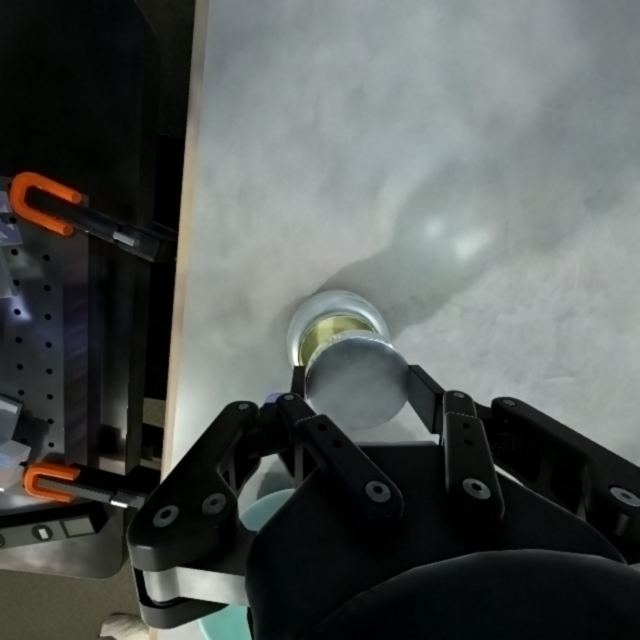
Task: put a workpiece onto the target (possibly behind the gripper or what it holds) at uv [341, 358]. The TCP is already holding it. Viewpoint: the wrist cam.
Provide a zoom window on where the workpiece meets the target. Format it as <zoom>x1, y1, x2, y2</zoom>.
<zoom>270, 280, 460, 470</zoom>
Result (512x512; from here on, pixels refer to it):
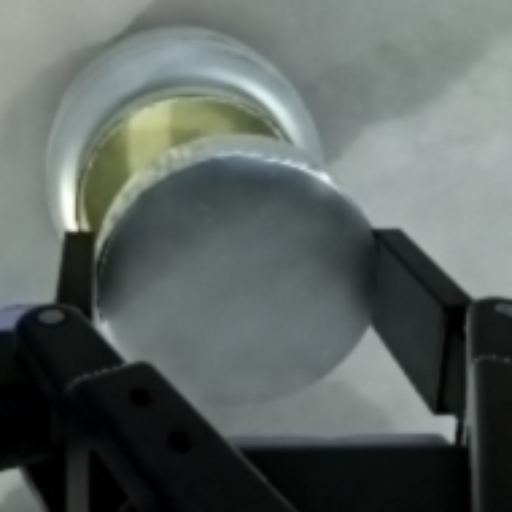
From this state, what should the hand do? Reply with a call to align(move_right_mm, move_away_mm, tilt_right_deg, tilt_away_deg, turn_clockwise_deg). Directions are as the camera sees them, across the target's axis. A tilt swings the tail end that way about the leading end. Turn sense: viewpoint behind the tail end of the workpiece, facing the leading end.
align(-4.8, -11.0, 2, -5, 0)
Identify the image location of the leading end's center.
(231, 260)
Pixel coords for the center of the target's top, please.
(193, 210)
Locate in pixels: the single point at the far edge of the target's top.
(228, 315)
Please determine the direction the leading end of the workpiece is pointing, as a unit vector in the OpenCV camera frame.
[-0.02, -0.30, 0.95]
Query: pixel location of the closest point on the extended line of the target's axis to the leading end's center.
(197, 224)
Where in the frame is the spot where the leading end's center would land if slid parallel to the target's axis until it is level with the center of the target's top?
(225, 244)
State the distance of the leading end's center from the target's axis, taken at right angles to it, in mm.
12.0
